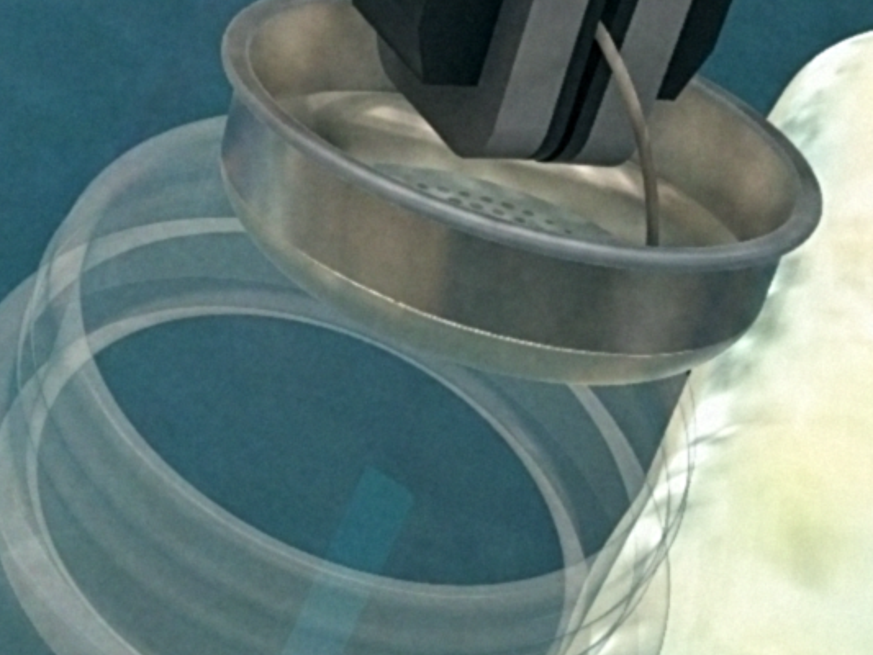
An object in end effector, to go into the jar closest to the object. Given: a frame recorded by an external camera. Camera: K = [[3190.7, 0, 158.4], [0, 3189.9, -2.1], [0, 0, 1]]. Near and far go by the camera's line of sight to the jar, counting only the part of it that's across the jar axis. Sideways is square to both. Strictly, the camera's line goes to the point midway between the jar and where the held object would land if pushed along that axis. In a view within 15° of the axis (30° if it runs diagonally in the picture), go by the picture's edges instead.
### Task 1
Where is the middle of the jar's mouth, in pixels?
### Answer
(380, 336)

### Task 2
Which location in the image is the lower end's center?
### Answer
(475, 269)

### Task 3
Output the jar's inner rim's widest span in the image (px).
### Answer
620

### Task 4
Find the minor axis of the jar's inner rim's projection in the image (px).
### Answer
406

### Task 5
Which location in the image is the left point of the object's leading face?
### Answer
(237, 191)

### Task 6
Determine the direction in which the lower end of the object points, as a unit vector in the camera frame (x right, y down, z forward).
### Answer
[-0.23, 0.91, 0.35]

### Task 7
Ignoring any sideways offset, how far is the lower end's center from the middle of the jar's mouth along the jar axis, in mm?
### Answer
8.4 mm

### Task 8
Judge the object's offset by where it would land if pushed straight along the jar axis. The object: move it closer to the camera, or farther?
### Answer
Closer

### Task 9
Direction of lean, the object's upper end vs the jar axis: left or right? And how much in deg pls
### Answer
7 deg left

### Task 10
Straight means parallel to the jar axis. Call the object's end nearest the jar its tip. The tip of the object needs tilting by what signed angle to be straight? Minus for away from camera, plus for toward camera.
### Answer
-17°
